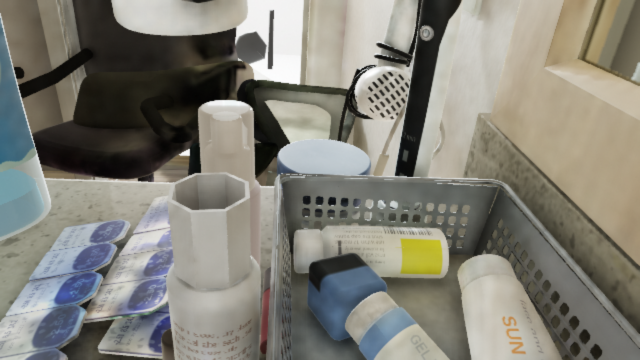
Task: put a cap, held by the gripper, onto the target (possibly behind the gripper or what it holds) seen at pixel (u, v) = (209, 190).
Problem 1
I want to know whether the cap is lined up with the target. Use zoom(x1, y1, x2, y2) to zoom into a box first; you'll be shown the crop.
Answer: zoom(10, 0, 370, 360)
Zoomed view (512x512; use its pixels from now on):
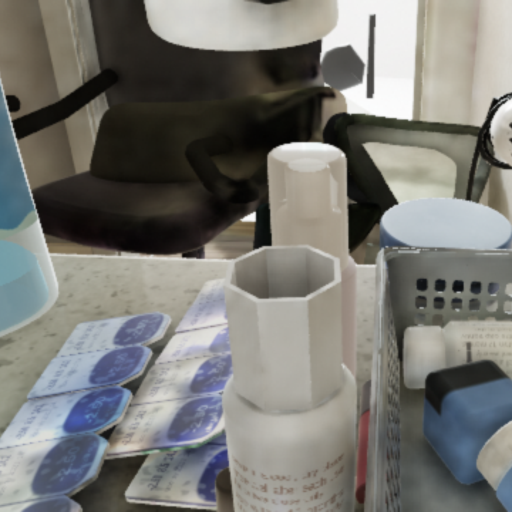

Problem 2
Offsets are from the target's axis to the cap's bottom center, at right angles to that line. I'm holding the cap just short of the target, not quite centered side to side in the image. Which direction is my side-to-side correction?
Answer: Rightward.

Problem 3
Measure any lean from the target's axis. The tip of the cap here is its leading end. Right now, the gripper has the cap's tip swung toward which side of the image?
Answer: Right

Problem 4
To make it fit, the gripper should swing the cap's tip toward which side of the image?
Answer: Left

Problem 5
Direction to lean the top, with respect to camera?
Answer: Away from the camera.

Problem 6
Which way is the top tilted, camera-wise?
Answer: Toward the camera.

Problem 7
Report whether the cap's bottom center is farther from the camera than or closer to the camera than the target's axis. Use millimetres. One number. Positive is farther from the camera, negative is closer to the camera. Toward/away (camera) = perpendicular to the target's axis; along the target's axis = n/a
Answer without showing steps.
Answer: -6.6

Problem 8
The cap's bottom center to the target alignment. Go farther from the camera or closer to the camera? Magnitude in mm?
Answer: farther, 6.6 mm

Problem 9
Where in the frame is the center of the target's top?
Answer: (284, 271)

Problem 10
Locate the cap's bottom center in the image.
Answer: (247, 29)

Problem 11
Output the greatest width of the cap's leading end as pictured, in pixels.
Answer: 186 px

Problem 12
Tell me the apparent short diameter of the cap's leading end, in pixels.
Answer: 43 px

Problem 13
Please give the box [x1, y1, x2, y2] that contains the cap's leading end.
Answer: [151, 10, 338, 53]

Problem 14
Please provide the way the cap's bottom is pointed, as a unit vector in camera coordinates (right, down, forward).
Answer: [-0.04, 0.84, 0.53]

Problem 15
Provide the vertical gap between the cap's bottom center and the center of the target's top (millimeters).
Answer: 57.2 mm

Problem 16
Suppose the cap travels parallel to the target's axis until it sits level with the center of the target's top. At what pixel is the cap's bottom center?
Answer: (266, 286)

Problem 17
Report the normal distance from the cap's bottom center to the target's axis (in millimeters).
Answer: 7.8 mm
